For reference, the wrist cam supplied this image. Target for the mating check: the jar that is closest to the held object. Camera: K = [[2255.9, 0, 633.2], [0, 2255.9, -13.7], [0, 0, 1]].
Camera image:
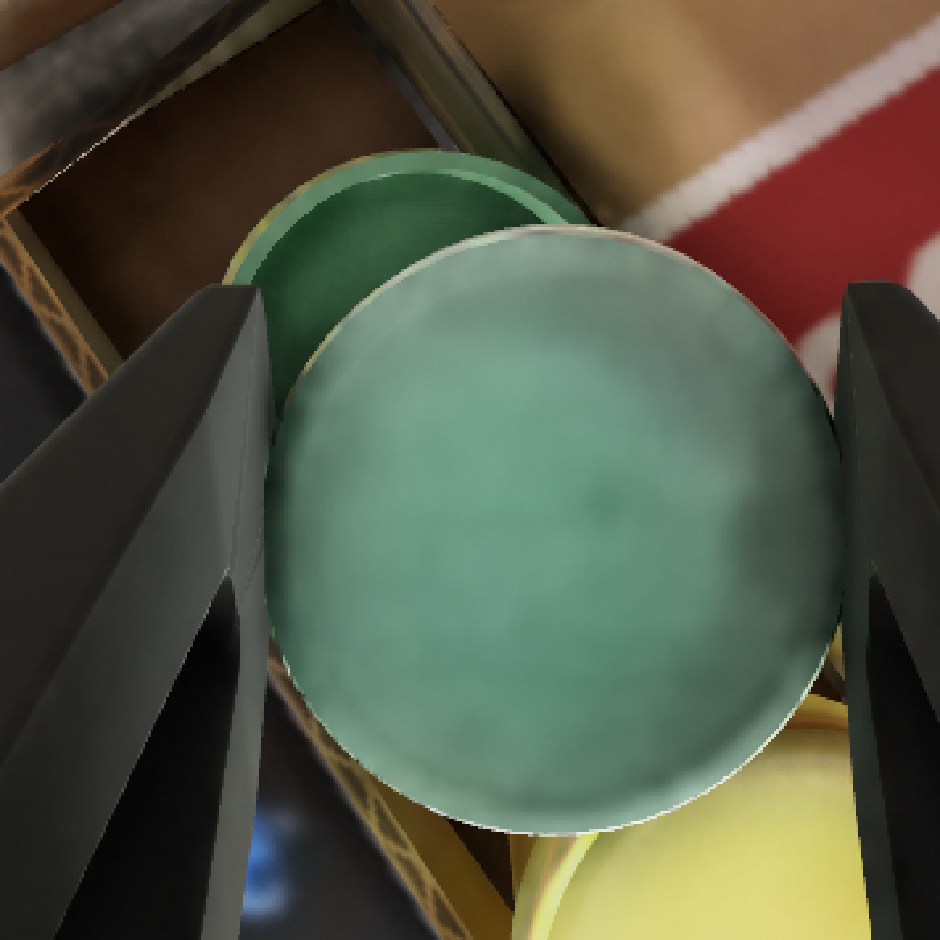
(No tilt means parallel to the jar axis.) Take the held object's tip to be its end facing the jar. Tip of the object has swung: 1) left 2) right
2

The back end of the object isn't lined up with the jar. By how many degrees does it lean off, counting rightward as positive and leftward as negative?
-8.3°

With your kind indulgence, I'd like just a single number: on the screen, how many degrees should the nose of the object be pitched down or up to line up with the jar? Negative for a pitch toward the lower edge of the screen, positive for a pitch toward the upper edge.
-2.3°

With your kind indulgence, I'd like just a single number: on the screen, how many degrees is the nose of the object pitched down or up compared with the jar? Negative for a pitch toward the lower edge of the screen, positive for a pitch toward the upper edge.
+2.3°

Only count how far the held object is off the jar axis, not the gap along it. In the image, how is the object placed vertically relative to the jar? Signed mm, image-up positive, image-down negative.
-7 mm

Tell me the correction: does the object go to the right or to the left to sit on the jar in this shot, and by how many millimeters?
To the left, 6 millimeters

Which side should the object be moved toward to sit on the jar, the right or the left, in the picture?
left

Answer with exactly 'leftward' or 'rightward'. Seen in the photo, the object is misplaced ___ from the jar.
rightward
